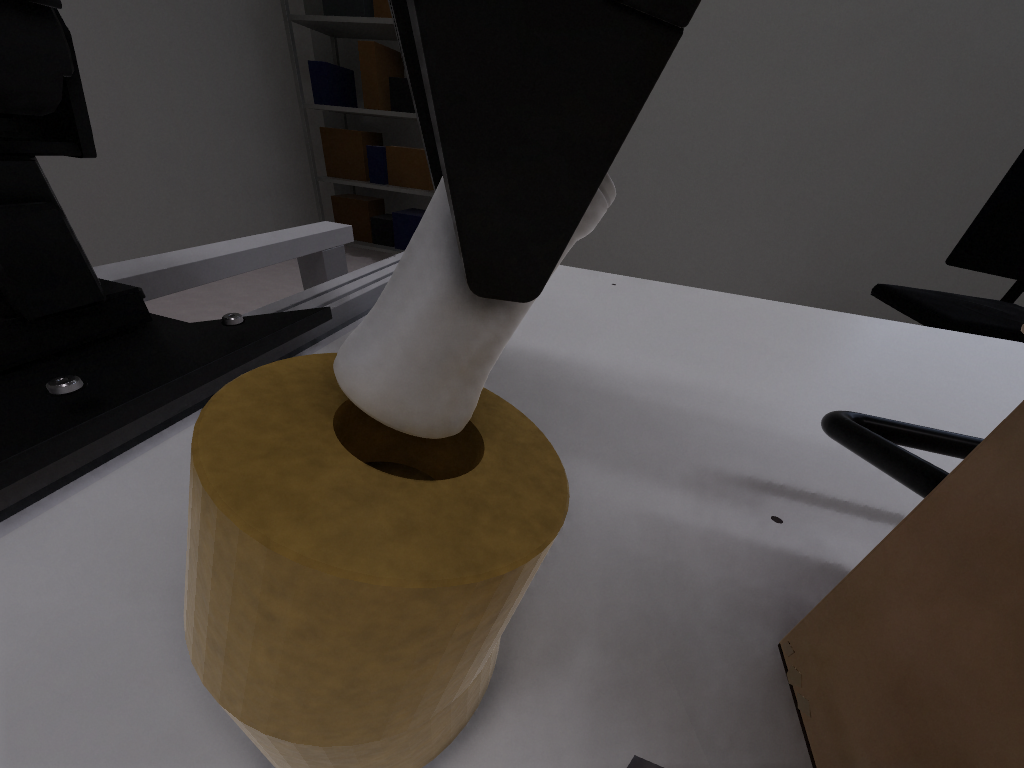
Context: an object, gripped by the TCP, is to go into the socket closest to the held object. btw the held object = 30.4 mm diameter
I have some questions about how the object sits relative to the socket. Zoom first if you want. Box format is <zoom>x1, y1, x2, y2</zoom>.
<zoom>220, 250, 550, 580</zoom>
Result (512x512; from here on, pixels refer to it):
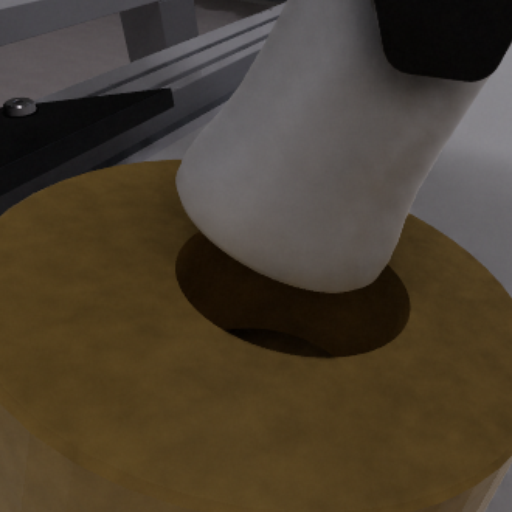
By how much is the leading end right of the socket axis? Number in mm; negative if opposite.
-4.4
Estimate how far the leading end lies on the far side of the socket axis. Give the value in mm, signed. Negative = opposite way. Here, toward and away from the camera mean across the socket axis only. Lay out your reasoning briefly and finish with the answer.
Leading end at (282, 224), socket at (301, 277)
Gap along the axis ≈ 3.7 mm
Pushed straight in, it lands at (276, 247)
Its miss has a component of 23.7 px away from the camera
Scale that way ≈ 3.84 px/mm
Offset = 23.7 / 3.84 = 6.2 mm
Answer: +6.2
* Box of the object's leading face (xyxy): [171, 161, 376, 298]
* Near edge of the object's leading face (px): (263, 281)
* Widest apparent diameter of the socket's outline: 239 px
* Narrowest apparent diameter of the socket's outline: 131 px
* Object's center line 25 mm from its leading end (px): (372, 72)
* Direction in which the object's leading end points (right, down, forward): [-0.54, 0.79, 0.29]
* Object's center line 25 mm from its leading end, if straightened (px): (331, 53)
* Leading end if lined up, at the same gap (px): (308, 254)
